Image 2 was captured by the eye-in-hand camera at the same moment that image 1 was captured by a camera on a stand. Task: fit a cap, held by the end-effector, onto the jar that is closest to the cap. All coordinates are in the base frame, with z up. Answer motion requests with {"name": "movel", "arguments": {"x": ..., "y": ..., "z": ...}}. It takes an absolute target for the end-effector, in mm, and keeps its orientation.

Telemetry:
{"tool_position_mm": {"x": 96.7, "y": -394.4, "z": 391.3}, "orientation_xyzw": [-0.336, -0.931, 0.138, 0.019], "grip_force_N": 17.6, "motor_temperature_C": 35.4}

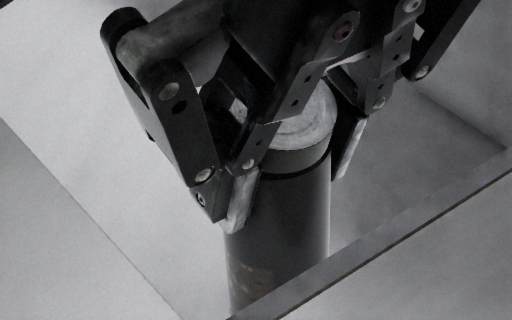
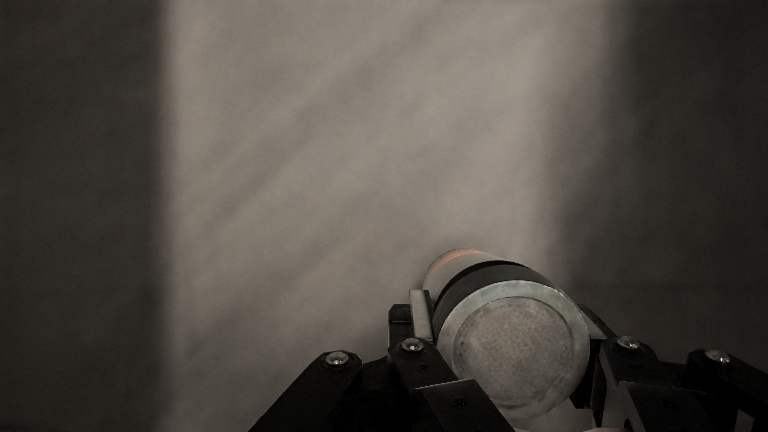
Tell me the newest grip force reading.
17.6 N

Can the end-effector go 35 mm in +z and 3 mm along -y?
{"name": "movel", "arguments": {"x": 96.7, "y": -397.4, "z": 426.3}}

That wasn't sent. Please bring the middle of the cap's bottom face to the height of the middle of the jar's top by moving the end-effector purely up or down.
{"name": "movel", "arguments": {"x": 96.7, "y": -394.4, "z": 384.8}}
